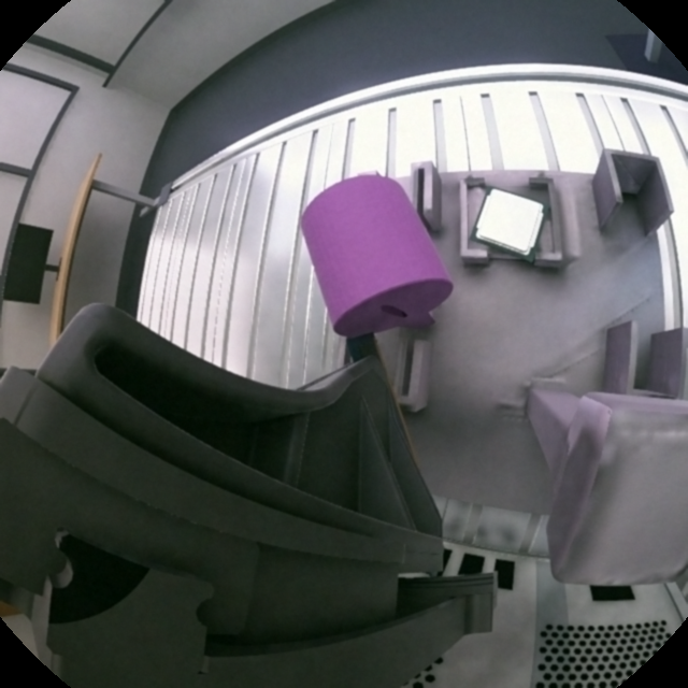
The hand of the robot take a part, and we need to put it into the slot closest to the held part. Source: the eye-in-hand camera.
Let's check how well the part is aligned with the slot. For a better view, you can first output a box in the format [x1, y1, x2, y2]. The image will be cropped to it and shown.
[260, 250, 420, 410]
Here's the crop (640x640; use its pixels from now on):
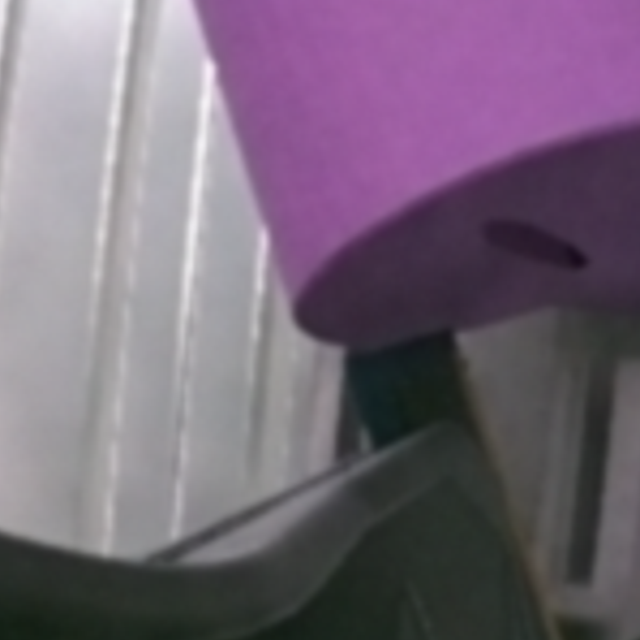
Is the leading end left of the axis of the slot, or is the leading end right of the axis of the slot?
left
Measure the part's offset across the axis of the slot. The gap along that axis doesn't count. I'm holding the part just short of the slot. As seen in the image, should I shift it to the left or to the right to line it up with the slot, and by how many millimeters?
To the right, 17.6 mm
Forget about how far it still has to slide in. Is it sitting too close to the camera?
No
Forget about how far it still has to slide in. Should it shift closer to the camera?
Yes
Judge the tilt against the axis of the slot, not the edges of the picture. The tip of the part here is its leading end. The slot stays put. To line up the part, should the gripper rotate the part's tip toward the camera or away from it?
Rotate the tip 13° away from the camera.
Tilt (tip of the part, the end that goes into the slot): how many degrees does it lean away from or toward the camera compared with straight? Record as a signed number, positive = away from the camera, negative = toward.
-13°
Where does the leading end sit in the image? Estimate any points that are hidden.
[401, 341]
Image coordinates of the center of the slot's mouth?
[539, 247]
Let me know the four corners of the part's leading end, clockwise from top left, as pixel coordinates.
[340, 360], [352, 355], [451, 326], [441, 329]
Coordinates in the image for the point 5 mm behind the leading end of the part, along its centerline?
[417, 384]
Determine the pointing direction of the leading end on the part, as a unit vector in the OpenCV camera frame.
[-0.34, -0.94, 0.02]
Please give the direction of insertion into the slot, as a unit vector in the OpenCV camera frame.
[-0.30, -0.92, 0.24]
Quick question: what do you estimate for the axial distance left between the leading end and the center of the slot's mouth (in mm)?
3.9 mm
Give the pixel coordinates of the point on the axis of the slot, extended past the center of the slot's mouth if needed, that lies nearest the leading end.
[551, 279]
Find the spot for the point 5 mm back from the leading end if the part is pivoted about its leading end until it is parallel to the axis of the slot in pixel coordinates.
[416, 384]
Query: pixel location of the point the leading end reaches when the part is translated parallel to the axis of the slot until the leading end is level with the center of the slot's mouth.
[390, 309]
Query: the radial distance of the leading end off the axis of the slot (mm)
17.8 mm
